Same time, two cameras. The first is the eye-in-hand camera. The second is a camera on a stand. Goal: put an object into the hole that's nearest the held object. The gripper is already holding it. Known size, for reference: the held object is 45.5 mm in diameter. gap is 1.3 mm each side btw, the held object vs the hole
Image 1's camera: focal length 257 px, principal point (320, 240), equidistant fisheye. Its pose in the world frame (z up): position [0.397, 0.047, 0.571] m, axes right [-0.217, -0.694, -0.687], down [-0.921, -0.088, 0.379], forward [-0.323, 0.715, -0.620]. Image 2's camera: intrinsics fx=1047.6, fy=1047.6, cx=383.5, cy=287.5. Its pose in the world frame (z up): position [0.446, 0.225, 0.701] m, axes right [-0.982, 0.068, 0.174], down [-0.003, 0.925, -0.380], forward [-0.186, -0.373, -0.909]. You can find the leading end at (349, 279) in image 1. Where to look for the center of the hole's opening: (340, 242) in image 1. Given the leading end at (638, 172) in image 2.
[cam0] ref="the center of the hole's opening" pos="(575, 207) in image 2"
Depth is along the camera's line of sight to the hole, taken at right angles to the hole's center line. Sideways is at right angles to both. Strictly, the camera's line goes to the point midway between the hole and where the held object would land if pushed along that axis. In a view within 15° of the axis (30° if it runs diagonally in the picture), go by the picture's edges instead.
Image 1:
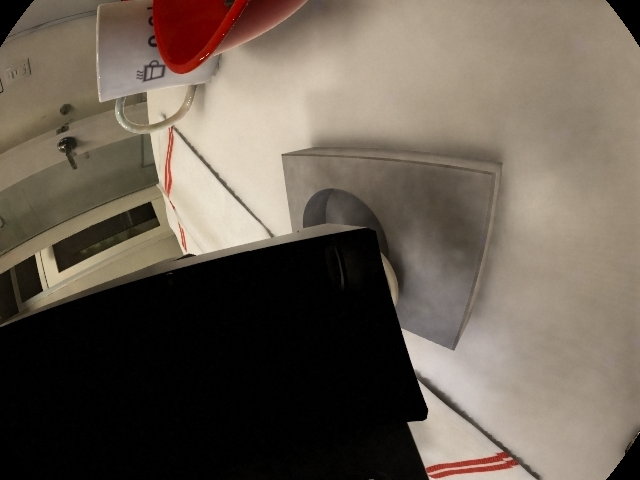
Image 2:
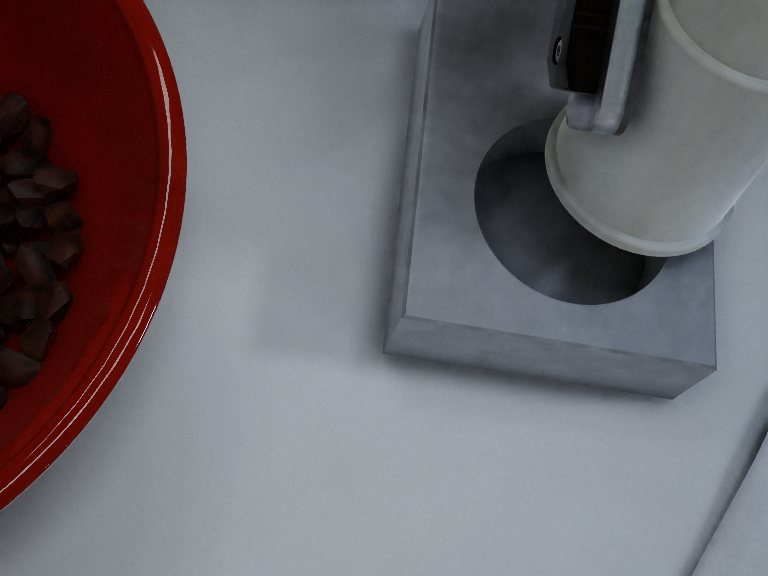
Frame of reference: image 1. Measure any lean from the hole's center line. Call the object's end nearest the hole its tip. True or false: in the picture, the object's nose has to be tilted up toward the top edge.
False
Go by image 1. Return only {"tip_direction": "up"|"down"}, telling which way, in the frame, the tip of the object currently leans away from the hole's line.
{"tip_direction": "up"}
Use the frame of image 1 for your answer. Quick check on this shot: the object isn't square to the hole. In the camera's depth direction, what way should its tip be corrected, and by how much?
Toward the camera, 5°
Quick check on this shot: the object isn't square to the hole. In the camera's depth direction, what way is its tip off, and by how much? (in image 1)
Away from the camera, 5°
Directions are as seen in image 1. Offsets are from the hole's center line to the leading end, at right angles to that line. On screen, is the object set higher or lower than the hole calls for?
lower
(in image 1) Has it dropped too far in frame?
Yes
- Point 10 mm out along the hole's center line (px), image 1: (325, 251)
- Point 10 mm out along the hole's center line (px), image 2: (590, 187)
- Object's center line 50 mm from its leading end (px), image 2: (742, 19)
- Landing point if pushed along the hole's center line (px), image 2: (628, 184)
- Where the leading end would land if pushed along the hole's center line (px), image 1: (357, 273)
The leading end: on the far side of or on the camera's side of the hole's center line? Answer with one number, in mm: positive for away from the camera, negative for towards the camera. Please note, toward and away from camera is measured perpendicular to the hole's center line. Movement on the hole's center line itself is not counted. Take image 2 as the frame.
14.1
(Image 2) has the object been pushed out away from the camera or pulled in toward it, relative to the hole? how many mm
pushed out away from the camera, 14.1 mm
